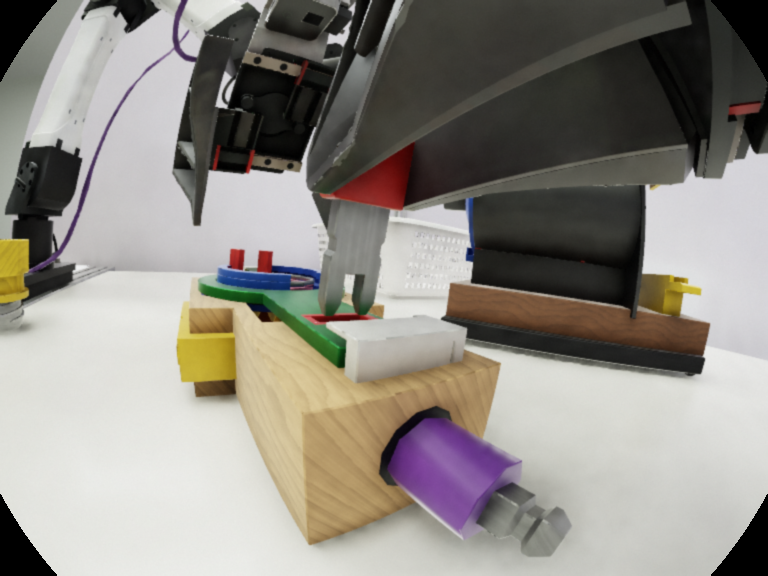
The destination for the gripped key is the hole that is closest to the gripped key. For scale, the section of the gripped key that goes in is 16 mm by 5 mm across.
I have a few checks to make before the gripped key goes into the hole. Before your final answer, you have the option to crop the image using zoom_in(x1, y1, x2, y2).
zoom_in(180, 90, 460, 370)
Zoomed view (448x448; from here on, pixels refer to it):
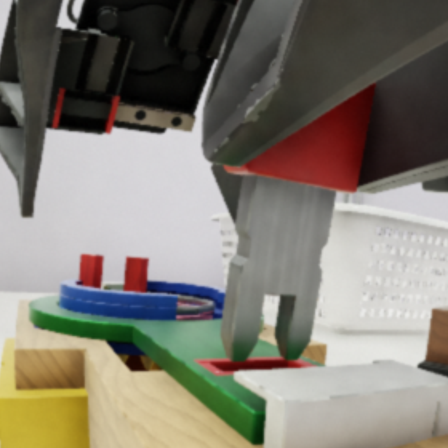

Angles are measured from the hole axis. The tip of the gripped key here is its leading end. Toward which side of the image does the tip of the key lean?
Left

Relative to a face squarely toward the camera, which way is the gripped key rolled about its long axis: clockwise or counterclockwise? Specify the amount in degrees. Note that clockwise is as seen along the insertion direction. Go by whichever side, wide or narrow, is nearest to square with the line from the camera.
30 degrees counterclockwise

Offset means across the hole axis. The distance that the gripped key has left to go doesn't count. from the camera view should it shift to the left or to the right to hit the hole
to the left

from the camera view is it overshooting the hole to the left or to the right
to the right

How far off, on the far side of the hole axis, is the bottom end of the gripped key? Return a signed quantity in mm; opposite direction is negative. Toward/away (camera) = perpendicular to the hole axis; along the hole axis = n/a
-6.5

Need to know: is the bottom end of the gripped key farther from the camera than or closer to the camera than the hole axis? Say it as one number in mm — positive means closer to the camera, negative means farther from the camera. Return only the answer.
+6.5

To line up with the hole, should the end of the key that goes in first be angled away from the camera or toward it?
toward

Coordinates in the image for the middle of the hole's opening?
(259, 364)

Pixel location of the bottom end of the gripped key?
(263, 359)

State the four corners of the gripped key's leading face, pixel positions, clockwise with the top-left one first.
(222, 357), (292, 355), (301, 361), (230, 364)

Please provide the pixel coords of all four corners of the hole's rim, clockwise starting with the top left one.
(210, 362), (288, 359), (306, 366), (224, 371)

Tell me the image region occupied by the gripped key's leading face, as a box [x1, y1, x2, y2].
[222, 355, 301, 364]

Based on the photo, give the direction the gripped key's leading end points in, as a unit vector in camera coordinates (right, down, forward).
[-0.17, 0.96, 0.21]

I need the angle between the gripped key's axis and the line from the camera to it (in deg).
72

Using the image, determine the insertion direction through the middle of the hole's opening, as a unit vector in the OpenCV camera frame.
[-0.10, 0.99, 0.11]

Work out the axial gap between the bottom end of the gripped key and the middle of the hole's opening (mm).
2.5

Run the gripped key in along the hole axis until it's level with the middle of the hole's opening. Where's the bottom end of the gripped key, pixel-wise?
(262, 373)

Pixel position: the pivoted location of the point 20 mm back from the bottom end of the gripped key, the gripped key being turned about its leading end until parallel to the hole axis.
(273, 246)

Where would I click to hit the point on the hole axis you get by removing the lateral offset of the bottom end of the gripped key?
(260, 352)

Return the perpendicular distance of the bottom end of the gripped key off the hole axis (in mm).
6.6
